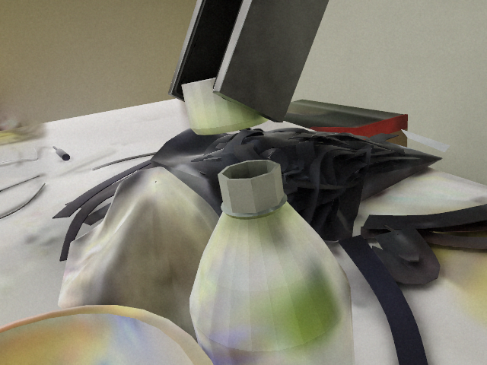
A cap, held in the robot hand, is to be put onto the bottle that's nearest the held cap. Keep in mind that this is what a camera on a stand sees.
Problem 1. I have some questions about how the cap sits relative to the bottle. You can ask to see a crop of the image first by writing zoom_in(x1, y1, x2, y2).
zoom_in(160, 80, 300, 220)
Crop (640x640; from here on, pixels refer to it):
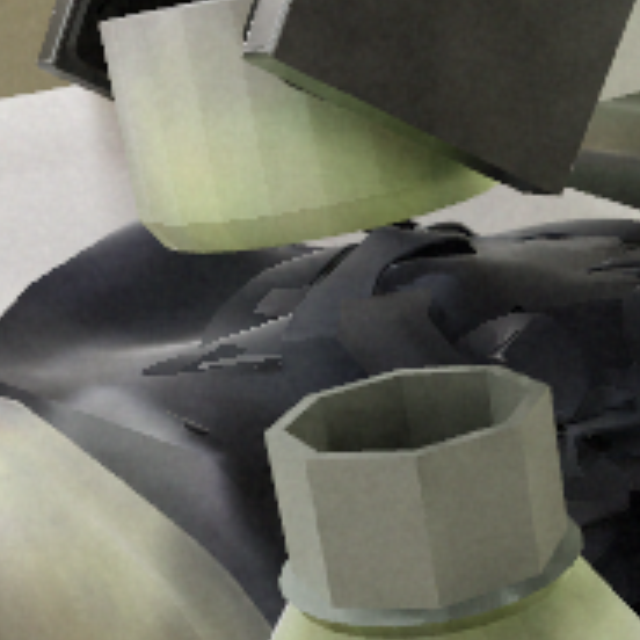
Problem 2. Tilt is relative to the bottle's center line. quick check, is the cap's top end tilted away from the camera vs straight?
yes
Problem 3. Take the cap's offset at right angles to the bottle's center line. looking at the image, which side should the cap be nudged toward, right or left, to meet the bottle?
right
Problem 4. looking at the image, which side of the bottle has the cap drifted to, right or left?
left
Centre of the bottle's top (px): (406, 408)
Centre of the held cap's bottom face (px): (332, 207)
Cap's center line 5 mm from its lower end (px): (319, 141)
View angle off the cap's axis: 81.4°
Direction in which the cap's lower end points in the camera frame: [0.18, 0.93, 0.32]
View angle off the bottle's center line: 71.8°
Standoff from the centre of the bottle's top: 17.8 mm
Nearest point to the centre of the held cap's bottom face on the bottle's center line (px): (373, 193)
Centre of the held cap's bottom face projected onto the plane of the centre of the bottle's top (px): (368, 426)
